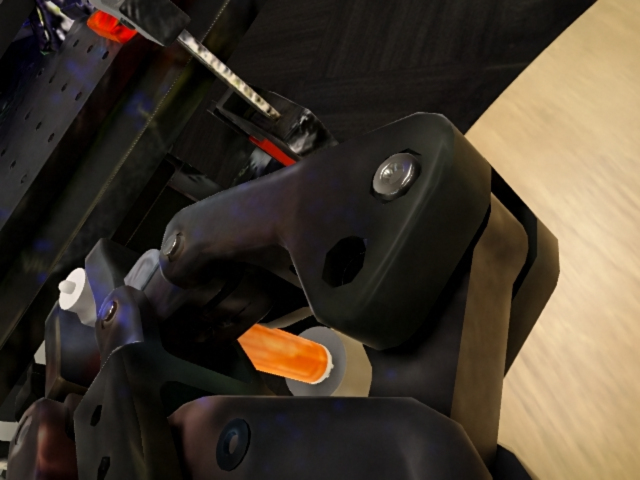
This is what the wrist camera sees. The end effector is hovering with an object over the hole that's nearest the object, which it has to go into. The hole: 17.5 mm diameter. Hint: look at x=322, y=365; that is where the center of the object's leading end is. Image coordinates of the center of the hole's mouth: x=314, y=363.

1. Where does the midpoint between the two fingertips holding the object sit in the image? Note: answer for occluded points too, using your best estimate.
x=110, y=293
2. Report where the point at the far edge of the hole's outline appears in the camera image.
x=298, y=358
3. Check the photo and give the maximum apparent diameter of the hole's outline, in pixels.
43 px
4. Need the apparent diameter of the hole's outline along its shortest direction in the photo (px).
33 px
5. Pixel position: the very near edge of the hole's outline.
x=330, y=368
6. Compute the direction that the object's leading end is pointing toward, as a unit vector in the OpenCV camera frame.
[0.58, 0.37, 0.73]
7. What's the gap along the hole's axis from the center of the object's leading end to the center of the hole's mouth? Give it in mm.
1.6 mm
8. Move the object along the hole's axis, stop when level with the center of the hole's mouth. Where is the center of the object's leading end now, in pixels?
x=324, y=366
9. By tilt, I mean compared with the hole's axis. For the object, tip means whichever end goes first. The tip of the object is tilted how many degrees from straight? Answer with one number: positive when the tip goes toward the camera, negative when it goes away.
+2°
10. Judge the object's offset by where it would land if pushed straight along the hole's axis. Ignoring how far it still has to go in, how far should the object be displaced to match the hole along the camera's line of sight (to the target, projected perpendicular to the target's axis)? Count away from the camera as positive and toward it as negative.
+5.5 mm
